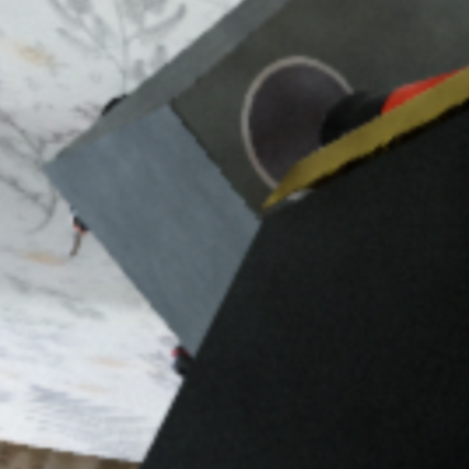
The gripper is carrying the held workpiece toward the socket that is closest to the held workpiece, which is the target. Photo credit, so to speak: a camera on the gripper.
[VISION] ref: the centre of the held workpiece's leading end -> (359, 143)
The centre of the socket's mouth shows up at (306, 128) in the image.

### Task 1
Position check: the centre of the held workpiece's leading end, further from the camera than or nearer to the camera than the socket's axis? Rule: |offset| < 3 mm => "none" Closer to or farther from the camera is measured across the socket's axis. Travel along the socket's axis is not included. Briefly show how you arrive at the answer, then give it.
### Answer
Leading end at (359, 143), socket at (306, 128)
Gap along the axis ≈ 9.7 mm
Pushed straight in, it lands at (324, 157)
Its miss has a component of 6.8 px further from the camera
Scale that way ≈ 5.08 px/mm
Offset = 6.8 / 5.08 = 1.3 mm
So: none
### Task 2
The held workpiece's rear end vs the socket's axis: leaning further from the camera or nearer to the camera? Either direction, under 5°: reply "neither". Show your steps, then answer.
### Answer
If it were straight, the held workpiece would be seen about 39° from end-on
It's seen about 30° from end-on
Its rear end leans 39 - 30 = 9° nearer to the camera, so its leading end points further from the camera
So: Nearer
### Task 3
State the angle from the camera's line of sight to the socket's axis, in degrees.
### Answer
37
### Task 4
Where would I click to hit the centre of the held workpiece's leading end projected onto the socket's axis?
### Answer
(341, 113)
